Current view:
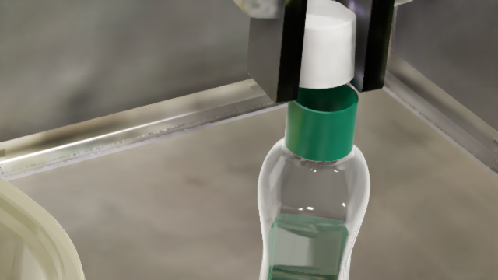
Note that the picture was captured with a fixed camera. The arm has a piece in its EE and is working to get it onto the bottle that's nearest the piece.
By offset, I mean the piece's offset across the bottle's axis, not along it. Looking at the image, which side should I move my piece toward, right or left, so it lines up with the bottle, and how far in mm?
Right, 3 mm

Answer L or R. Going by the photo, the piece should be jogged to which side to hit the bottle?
R

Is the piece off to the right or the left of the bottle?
It's off to the left.

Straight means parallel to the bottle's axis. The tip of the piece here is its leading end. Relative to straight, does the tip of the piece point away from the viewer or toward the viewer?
toward

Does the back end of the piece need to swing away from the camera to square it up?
No

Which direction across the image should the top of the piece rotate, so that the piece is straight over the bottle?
Right
